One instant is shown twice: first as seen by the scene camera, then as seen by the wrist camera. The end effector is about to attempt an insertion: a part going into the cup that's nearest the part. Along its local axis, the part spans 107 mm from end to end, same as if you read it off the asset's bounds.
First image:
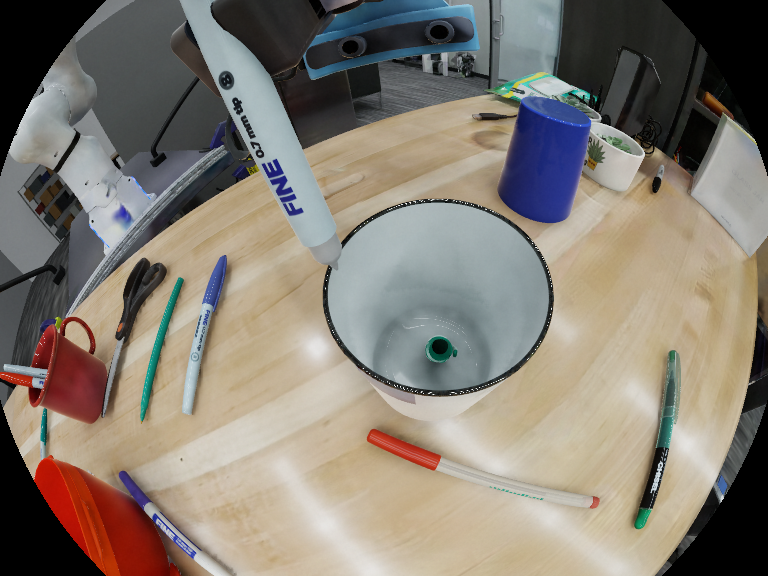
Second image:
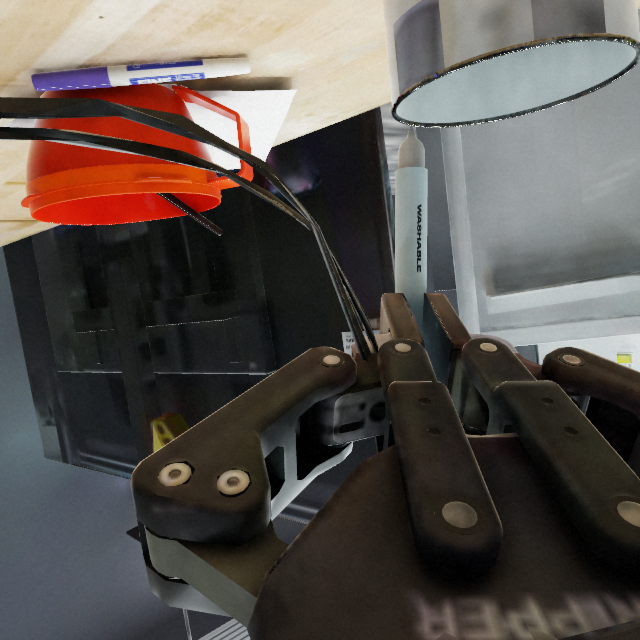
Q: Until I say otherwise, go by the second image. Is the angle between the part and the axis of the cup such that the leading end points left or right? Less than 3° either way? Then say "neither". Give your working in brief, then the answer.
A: Leading end at (411, 126)
50 mm back along its center line: (410, 277)
If it were straight, that would be at (427, 276)
The difference has a component of 15.2 px left
At about 3.0 px/mm, that's 15.2 / 3.0 = 5.1 mm
Its rear end leans asin(5.1 / 50) = 6° that way, so its leading end points right
So: Right
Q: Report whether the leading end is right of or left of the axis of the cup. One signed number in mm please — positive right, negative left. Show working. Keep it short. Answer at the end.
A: Leading end at (411, 126), cup at (506, 92)
Gap along the axis ≈ 5.2 mm
Pushed straight in, it lands at (409, 109)
Its miss has a component of 98.5 px left
Scale that way ≈ 3.24 px/mm
Offset = 98.5 / 3.24 = 30.4 mm
So: -30.4
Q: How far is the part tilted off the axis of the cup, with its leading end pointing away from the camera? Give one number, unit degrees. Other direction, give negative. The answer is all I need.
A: 6
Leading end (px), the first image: (337, 269)
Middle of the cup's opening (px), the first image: (440, 274)
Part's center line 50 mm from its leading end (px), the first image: (256, 110)
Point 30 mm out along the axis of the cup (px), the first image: (444, 194)
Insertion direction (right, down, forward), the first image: [0.12, 0.55, 0.83]
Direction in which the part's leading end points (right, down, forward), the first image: [0.23, 0.61, 0.76]
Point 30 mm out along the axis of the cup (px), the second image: (514, 187)
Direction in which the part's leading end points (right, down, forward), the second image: [0.00, -1.00, -0.04]
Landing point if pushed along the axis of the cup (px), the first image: (341, 279)
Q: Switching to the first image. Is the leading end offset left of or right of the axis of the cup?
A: Left
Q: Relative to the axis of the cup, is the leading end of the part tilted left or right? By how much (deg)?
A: Right, 6°
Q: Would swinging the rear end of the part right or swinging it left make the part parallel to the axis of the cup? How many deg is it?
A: Right, 6°
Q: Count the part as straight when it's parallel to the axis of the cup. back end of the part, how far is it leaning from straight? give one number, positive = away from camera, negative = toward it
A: +6°
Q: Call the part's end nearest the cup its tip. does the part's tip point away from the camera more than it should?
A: no
